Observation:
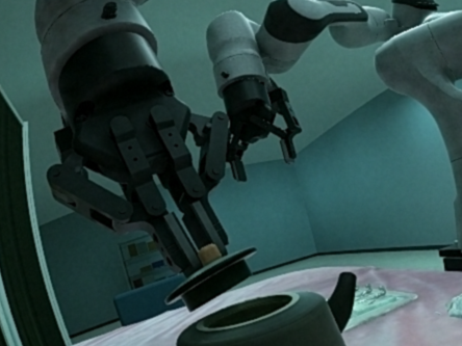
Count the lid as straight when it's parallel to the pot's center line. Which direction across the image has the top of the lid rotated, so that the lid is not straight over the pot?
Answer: Left

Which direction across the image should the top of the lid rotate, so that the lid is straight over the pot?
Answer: Right

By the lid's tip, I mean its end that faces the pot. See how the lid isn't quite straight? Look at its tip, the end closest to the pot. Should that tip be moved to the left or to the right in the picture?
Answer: Left

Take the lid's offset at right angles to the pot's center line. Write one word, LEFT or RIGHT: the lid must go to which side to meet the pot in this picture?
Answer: RIGHT

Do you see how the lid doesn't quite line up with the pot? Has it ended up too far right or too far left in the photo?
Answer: It's ended up too far left.

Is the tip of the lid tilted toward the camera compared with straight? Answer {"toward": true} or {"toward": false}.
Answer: {"toward": true}

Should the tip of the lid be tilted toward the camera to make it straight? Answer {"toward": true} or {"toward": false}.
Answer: {"toward": false}

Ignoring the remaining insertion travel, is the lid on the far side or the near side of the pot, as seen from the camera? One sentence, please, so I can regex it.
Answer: It is on the far side.

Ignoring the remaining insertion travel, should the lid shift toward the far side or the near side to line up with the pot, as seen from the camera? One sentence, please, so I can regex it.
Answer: It should shift toward the near side.

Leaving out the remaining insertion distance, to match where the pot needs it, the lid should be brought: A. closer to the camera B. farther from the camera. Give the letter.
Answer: A
